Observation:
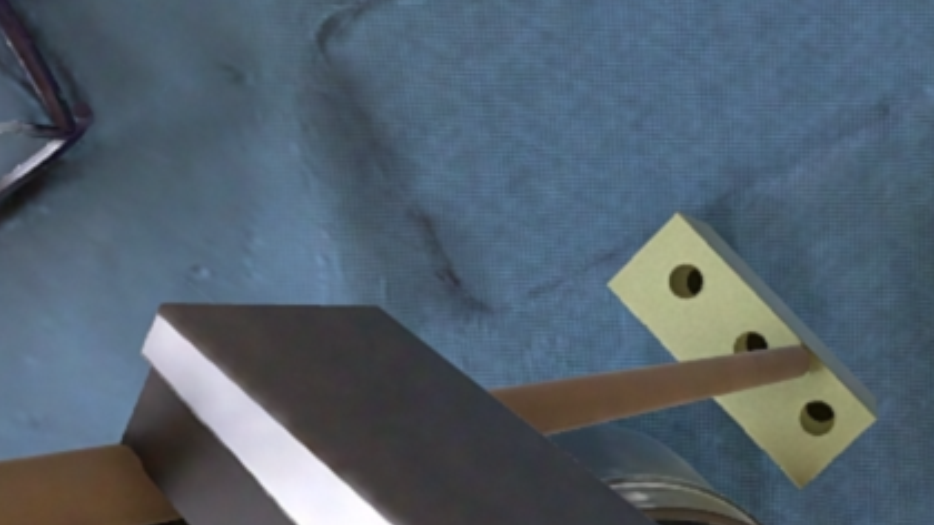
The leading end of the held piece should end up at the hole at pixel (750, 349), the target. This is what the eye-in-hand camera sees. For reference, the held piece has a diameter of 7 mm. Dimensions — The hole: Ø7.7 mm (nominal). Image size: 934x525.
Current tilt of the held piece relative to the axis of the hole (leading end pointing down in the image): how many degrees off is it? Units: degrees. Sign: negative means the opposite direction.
0
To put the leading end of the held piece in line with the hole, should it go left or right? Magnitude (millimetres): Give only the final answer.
left, 9.7 mm
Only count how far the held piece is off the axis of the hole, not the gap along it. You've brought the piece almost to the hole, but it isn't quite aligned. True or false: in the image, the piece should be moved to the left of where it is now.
True
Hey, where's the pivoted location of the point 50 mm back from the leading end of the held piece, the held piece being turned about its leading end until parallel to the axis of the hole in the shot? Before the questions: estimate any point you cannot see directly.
[772, 385]
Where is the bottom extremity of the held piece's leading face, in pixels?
[795, 378]
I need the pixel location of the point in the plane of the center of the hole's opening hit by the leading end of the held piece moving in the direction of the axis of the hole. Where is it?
[796, 360]
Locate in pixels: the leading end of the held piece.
[795, 361]
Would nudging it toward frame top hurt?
No
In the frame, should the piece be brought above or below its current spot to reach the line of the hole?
Above
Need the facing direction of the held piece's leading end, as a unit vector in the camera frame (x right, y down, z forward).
[0.44, -0.04, 0.89]
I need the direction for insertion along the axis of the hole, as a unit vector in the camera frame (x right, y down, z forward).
[0.18, -0.05, 0.98]
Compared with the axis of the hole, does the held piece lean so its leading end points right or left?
right
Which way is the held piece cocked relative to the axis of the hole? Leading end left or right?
right
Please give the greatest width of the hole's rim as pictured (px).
36 px
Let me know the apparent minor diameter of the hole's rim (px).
35 px
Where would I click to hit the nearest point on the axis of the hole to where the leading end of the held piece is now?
[749, 349]
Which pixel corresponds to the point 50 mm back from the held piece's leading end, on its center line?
[689, 381]
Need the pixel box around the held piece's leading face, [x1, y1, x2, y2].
[780, 345, 811, 378]
